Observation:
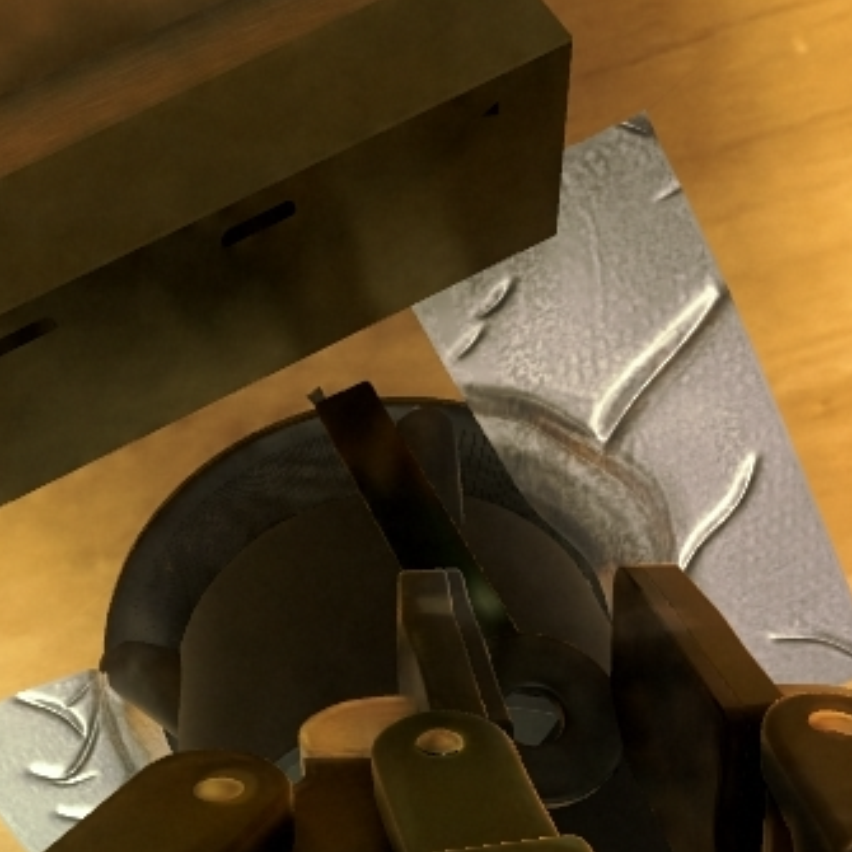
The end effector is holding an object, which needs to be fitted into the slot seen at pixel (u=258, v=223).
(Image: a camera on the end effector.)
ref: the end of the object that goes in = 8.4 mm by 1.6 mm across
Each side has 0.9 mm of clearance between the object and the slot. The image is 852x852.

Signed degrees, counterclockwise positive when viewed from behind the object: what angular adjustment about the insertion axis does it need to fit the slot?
+6
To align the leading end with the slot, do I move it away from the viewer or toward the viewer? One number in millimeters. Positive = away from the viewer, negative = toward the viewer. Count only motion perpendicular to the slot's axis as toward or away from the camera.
-18.4
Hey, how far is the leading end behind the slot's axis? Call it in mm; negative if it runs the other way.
+18.4
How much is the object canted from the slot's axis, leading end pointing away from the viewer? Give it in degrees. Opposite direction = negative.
-3
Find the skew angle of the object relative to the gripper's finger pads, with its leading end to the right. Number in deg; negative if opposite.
-24
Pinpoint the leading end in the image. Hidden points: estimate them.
(340, 391)
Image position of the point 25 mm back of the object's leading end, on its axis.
(436, 553)
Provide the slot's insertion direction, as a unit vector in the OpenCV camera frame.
[-0.42, -0.77, 0.48]
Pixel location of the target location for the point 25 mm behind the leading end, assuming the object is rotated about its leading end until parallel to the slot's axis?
(435, 550)
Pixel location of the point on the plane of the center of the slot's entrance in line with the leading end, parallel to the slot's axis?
(284, 298)
